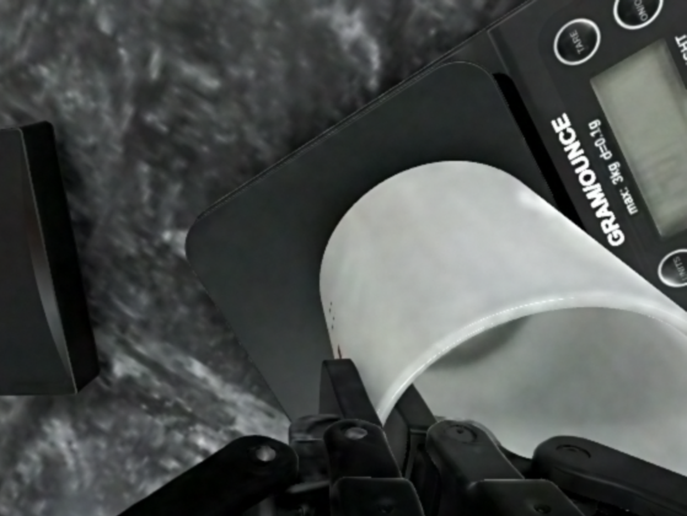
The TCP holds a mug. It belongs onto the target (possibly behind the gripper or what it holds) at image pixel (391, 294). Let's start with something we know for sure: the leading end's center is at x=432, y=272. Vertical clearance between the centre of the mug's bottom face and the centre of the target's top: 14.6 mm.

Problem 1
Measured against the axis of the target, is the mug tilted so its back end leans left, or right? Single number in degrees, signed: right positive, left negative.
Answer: 8

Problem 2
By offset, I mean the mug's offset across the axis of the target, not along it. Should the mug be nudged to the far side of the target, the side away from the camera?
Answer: Yes

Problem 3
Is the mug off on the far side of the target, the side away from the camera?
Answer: No

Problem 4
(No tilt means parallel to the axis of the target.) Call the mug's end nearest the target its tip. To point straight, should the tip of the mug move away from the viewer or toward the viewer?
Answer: away

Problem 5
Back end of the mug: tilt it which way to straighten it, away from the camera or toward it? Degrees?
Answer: Toward the camera, 13°

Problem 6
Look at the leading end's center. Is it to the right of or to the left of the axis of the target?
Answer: right
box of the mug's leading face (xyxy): [320, 159, 549, 365]
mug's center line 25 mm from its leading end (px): x=452, y=305
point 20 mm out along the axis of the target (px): x=392, y=311
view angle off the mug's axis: 30 degrees
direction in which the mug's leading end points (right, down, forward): [0.02, -0.54, 0.84]
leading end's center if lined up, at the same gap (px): x=392, y=306
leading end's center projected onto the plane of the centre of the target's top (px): x=429, y=262
